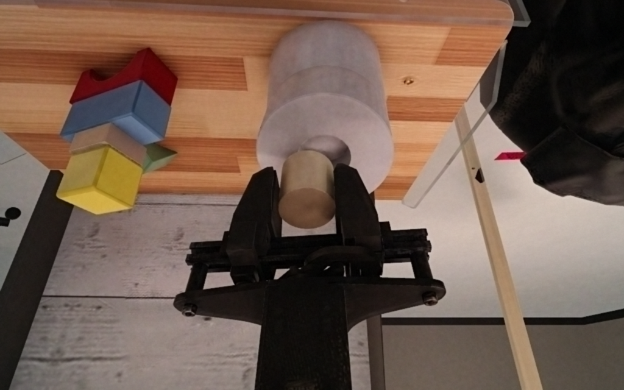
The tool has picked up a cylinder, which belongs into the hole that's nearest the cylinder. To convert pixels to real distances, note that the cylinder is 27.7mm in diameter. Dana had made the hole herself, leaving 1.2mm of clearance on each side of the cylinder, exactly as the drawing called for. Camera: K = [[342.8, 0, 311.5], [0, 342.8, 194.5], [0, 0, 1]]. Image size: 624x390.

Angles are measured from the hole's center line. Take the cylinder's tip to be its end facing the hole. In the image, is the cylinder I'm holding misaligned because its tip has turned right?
No
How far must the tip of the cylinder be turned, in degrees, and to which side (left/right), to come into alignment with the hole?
4 degrees, right
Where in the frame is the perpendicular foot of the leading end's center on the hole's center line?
(323, 170)
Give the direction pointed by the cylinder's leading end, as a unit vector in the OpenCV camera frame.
[0.00, -0.67, 0.74]
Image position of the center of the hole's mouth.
(324, 157)
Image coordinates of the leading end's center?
(307, 171)
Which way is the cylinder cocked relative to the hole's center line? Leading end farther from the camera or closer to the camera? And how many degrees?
Farther, 1 degree
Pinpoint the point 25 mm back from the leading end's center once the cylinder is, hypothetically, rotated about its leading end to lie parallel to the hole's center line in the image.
(303, 203)
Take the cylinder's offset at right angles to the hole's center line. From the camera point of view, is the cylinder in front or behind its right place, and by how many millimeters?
Behind, 1.5 mm
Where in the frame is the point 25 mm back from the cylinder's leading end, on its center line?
(307, 203)
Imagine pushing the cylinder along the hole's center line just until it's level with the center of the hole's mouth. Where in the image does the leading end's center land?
(309, 158)
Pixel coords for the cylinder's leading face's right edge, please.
(333, 172)
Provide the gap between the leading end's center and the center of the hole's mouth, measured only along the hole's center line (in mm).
11.6 mm
